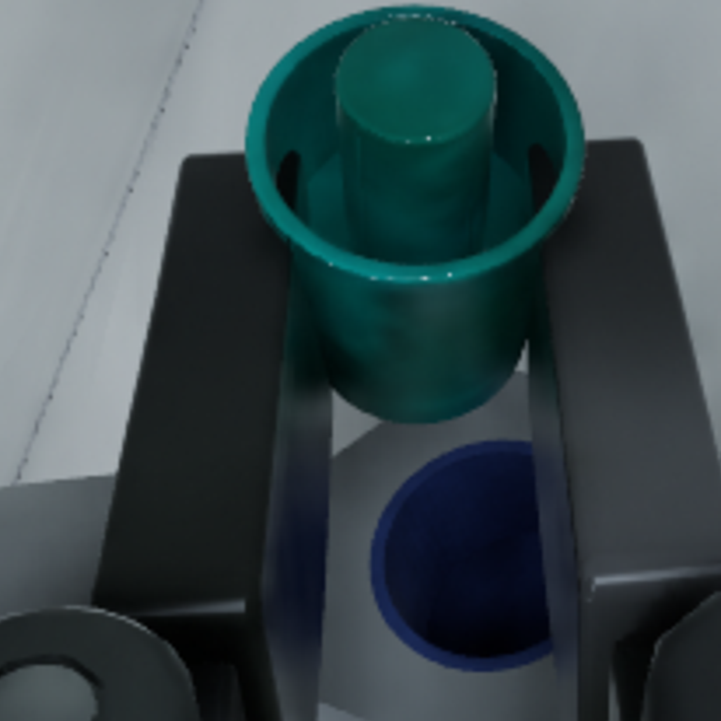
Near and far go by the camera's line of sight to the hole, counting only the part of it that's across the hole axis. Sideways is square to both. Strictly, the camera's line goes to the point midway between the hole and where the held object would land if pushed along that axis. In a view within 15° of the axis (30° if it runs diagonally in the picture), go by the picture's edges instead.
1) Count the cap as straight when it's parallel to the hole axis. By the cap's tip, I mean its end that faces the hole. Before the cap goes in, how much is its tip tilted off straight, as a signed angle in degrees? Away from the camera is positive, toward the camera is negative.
+9°
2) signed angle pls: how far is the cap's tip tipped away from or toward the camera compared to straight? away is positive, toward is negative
+9°
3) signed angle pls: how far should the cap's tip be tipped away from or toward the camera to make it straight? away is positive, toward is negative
-9°
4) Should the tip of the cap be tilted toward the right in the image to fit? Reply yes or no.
yes
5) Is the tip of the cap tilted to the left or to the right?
The tip is tilted to the left.
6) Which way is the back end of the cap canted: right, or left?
It's canted right.
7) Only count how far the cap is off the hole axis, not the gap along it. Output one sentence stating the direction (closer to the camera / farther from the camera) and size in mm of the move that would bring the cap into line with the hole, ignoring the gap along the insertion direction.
Move it 3.3 mm closer to the camera.
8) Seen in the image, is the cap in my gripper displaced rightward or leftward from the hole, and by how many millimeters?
Rightward, 1.7 mm
